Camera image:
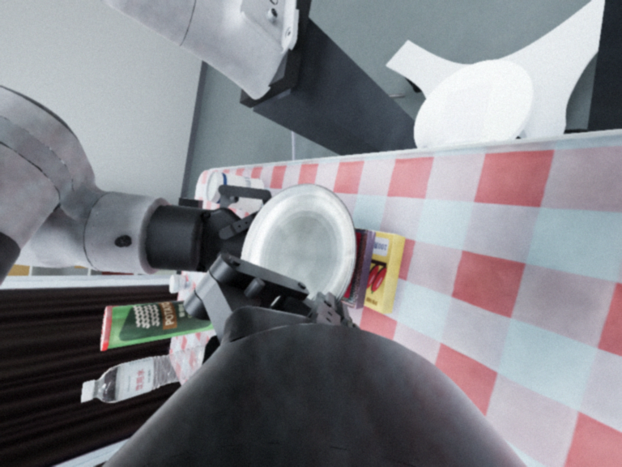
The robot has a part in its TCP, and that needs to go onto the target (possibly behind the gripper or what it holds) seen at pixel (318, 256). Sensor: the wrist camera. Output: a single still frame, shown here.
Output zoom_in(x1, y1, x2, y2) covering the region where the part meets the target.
zoom_in(230, 150, 440, 360)
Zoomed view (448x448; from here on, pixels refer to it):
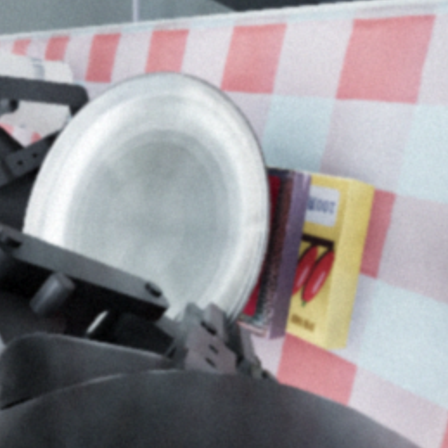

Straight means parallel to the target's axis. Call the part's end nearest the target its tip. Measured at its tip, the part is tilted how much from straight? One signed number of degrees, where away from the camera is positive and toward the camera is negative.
+9°

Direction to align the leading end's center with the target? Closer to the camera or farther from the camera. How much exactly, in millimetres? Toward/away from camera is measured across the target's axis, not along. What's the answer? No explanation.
Farther, 19.2 mm

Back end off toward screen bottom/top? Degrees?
Toward screen top, 9°

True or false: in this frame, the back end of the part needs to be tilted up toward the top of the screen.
False
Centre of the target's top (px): (188, 227)
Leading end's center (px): (144, 227)
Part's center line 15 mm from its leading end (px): (122, 221)
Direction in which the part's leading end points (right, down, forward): [0.61, 0.26, 0.75]
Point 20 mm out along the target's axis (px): (160, 225)
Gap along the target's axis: 46.3 mm
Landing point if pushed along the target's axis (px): (214, 231)
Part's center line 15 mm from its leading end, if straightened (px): (118, 226)
